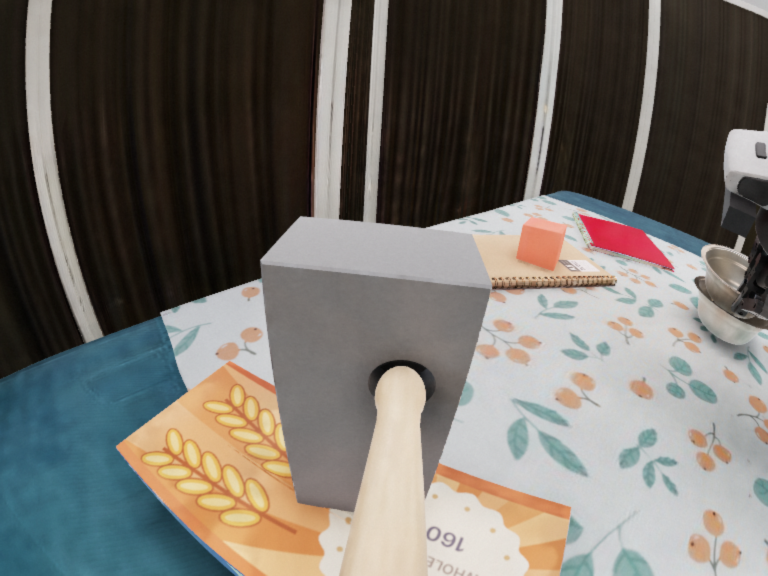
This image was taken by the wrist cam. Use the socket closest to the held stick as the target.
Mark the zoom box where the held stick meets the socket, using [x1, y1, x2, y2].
[280, 290, 560, 570]
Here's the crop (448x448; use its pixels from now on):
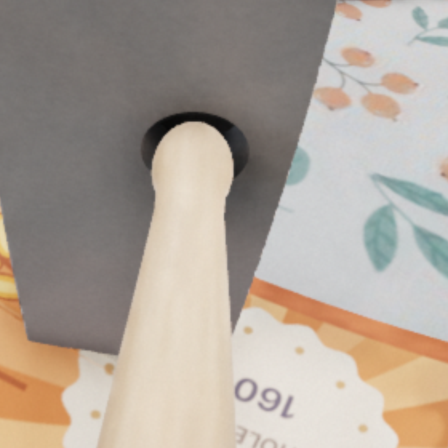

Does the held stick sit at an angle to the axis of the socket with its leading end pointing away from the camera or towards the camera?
Towards

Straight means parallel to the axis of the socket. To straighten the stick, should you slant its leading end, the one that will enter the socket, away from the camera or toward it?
away

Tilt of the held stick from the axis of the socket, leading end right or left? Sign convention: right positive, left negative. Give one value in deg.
1

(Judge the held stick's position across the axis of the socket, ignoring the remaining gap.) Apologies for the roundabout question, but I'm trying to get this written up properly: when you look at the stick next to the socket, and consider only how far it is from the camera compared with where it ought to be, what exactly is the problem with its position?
It's too close to the camera

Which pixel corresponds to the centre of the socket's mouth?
[194, 153]

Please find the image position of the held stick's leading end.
[195, 129]

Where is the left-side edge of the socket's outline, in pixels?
[140, 149]

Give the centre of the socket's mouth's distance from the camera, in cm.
8.9 cm

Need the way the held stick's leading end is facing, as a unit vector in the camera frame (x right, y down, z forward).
[0.09, -0.59, 0.80]

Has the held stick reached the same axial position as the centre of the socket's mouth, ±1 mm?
Yes

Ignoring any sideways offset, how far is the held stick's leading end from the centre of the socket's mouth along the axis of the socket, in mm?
0.9 mm

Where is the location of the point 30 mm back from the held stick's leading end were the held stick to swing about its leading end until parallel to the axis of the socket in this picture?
[183, 310]

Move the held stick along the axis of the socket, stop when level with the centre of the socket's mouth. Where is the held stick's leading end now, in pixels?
[195, 125]
